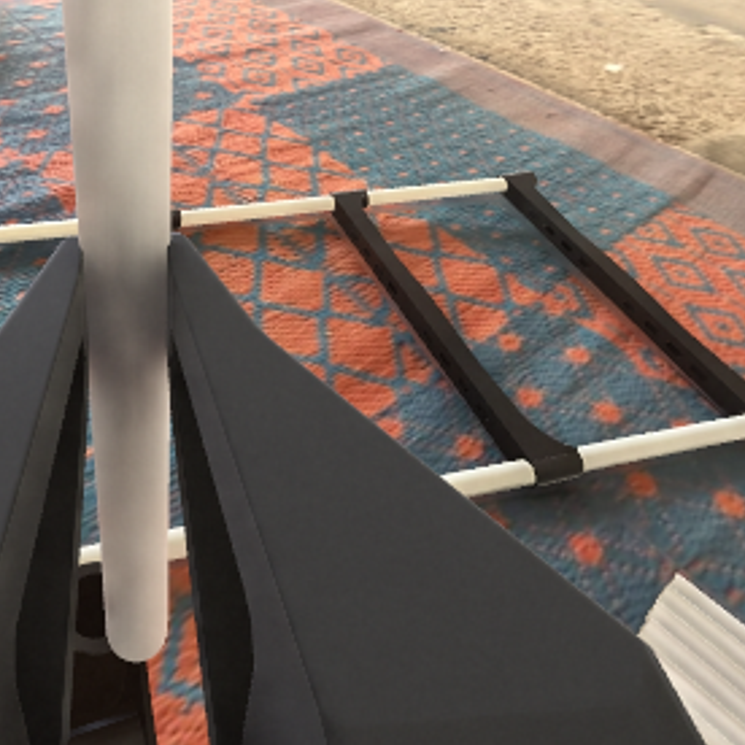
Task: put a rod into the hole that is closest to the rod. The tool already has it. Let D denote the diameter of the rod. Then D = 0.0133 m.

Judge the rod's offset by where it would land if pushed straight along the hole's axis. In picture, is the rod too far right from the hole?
Yes

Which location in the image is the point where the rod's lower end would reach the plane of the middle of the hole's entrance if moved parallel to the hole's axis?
(135, 633)

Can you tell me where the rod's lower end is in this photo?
(137, 626)

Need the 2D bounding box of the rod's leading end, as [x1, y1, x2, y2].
[106, 594, 167, 661]

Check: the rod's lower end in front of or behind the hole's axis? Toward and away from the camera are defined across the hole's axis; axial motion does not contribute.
in front

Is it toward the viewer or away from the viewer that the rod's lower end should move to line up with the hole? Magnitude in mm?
away, 4.4 mm

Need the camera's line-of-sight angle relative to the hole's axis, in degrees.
26°

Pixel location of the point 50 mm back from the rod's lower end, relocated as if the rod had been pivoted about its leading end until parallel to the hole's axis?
(162, 485)

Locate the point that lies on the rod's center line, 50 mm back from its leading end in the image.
(132, 482)

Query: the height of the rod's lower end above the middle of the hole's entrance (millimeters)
3.0 mm

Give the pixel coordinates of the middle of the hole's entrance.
(95, 605)

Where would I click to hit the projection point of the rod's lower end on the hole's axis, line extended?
(96, 597)
